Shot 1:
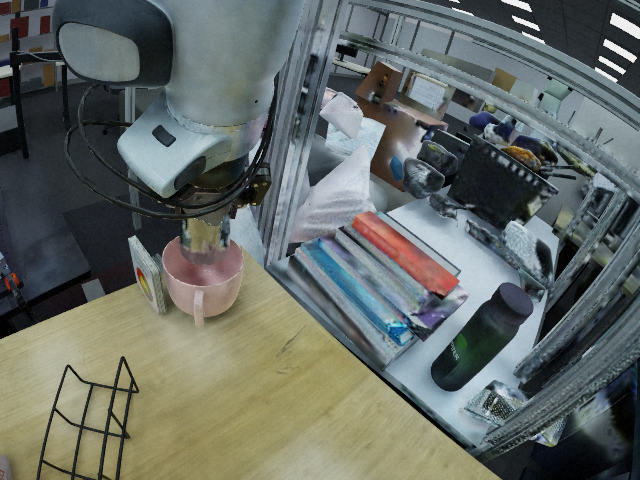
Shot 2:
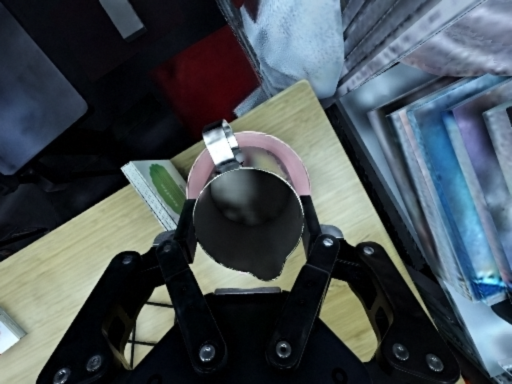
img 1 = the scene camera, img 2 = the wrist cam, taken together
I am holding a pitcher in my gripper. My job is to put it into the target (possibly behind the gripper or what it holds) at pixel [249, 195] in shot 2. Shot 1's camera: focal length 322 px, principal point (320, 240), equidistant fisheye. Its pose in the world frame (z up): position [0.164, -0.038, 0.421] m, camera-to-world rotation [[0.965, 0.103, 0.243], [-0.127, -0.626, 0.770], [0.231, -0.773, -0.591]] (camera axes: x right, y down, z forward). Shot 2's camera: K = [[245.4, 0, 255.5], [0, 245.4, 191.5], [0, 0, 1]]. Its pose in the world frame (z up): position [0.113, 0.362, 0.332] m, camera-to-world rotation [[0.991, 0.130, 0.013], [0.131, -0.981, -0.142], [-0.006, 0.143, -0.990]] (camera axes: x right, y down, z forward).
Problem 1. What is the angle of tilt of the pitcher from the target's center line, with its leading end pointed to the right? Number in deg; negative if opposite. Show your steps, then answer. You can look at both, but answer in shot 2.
Leading end at (250, 187)
50 mm back along its center line: (249, 205)
If it were straight, that would be at (248, 196)
The difference has a component of 1.0 px to the right
At about 1.35 px/mm, that's 1.0 / 1.35 = 0.7 mm
Its rear end leans asin(0.7 / 50) = 1° that way, so its leading end points to the left
=> -1

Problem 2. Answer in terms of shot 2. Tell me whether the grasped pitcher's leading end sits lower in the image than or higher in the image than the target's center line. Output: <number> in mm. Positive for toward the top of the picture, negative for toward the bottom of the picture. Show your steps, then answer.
Leading end at (250, 187), target at (249, 195)
Gap along the axis ≈ 13.1 mm
Pushed straight in, it lands at (250, 186)
Its miss has a component of 9.3 px toward the top of the picture
Scale that way ≈ 0.99 px/mm
Offset = 9.3 / 0.99 = 9.4 mm
=> 9.4

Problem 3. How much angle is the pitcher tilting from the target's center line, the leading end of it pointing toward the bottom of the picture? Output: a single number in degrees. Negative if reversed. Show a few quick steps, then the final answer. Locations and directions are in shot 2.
Leading end at (250, 187)
50 mm back along its center line: (249, 205)
If it were straight, that would be at (248, 196)
The difference has a component of 9.0 px toward the bottom of the picture
At about 1.33 px/mm, that's 9.0 / 1.33 = 6.8 mm
Its rear end leans asin(6.8 / 50) = 8° that way, so its leading end points toward the top of the picture
=> -8
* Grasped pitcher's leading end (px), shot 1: (204, 245)
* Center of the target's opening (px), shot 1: (203, 256)
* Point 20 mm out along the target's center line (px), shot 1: (203, 245)
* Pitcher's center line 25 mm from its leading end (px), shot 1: (204, 233)
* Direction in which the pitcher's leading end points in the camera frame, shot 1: [-0.28, 0.68, 0.68]
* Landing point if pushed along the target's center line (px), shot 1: (204, 251)
